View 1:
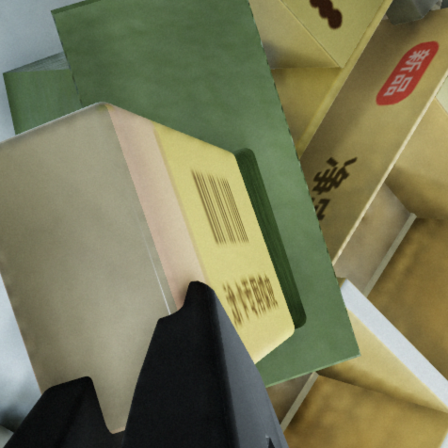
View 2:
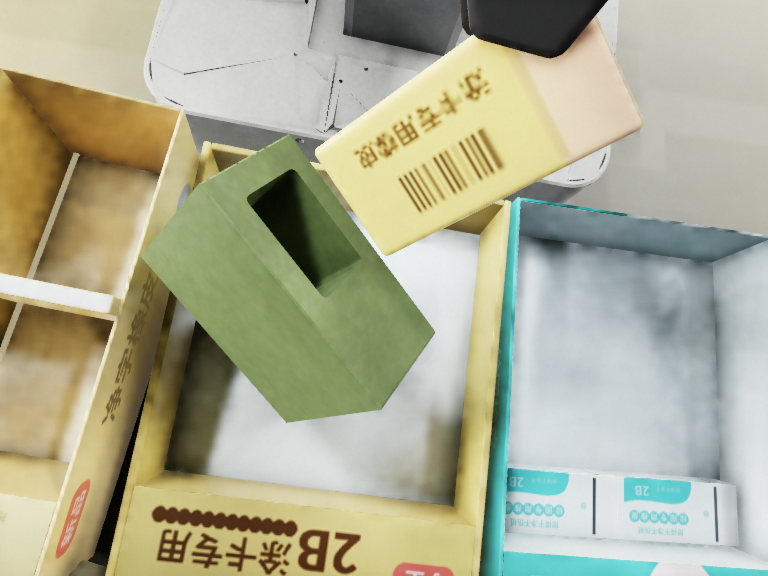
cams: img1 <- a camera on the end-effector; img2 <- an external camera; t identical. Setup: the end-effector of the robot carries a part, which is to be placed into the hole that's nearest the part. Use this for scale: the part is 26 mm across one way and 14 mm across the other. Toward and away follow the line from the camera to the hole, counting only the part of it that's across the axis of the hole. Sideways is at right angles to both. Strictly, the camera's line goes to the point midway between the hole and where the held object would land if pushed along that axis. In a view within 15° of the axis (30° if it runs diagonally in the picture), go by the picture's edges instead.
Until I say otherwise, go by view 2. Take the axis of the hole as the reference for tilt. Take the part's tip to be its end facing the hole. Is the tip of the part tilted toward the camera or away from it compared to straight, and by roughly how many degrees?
Toward the camera, 15°
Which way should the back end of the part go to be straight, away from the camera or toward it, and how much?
Toward the camera, 15 degrees.
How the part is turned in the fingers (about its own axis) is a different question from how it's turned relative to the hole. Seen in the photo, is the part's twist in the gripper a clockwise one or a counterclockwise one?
It's a counterclockwise twist.
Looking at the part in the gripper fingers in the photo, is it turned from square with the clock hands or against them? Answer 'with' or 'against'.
against
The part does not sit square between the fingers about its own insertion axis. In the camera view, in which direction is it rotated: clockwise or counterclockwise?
Counterclockwise
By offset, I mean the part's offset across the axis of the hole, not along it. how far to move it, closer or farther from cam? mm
closer, 2.7 mm
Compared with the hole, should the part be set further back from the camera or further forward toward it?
Further forward
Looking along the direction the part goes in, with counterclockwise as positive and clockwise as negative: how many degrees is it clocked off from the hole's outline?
2°
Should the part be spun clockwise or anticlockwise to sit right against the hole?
clockwise
